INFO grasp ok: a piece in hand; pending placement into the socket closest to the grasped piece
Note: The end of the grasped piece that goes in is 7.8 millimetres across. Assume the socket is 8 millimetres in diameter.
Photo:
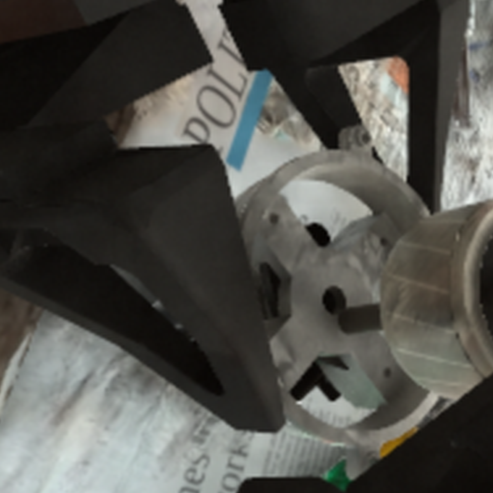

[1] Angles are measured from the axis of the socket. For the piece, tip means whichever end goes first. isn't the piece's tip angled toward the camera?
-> no
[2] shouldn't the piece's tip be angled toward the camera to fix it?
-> yes
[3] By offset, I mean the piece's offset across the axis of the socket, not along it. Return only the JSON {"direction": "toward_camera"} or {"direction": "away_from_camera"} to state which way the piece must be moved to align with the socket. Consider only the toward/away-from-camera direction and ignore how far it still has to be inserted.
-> {"direction": "toward_camera"}
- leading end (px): (349, 321)
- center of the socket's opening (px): (334, 300)
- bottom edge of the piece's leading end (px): (352, 334)
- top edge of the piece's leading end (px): (347, 307)
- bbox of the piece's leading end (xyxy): [337, 307, 361, 334]
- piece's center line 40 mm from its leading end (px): (448, 306)
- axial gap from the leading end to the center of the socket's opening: 1.9 mm
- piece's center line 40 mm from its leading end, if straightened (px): (463, 301)
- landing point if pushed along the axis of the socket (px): (344, 321)
